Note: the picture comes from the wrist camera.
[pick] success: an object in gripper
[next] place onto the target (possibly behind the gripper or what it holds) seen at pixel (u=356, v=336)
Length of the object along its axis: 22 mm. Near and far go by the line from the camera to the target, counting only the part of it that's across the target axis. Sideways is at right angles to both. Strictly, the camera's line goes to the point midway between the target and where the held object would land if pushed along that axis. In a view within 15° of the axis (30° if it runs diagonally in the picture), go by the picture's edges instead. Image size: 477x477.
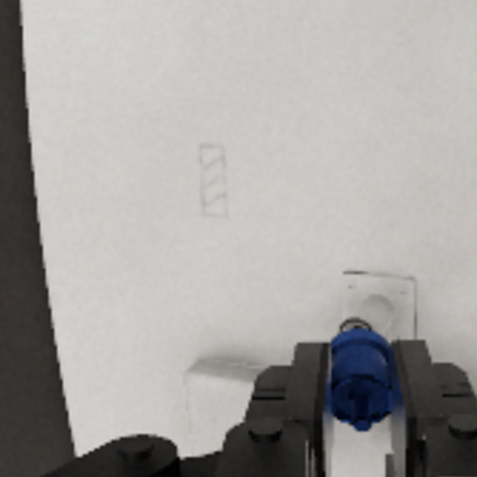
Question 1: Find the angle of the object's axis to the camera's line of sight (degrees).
36
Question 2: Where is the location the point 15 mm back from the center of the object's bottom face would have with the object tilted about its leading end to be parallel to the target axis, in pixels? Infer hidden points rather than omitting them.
(333, 386)
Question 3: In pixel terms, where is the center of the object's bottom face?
(358, 355)
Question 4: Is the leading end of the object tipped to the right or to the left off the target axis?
left
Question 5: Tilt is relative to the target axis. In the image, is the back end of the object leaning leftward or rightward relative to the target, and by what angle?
Rightward, 23°
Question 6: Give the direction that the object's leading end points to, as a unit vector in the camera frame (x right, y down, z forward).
[-0.01, -0.48, 0.88]
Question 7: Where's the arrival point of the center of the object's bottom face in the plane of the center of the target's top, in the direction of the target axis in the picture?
(364, 348)
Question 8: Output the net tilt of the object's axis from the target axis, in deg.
23
